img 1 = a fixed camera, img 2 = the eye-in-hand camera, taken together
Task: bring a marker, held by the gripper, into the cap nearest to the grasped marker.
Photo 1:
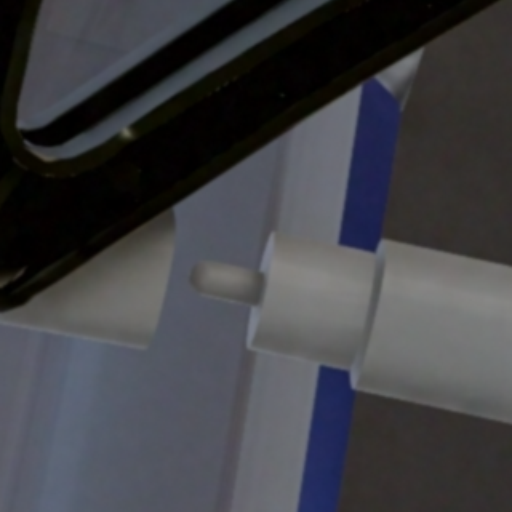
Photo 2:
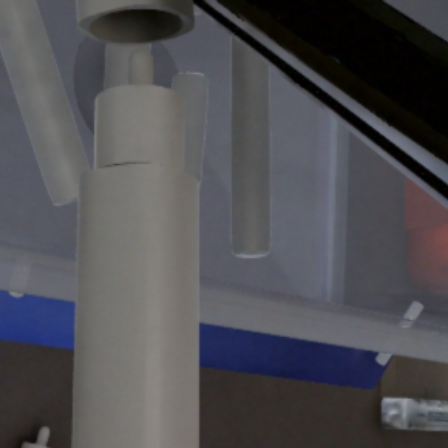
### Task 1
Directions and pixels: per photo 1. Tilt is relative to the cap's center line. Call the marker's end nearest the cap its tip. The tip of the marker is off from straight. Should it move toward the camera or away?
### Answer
toward
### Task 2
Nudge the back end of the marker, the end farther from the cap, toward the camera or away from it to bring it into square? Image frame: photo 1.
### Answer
Away from it
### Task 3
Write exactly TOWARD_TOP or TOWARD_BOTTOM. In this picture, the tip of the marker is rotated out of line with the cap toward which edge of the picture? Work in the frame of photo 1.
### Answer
TOWARD_TOP
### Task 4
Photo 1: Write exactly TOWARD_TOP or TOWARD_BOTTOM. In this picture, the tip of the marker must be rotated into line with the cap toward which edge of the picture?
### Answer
TOWARD_BOTTOM
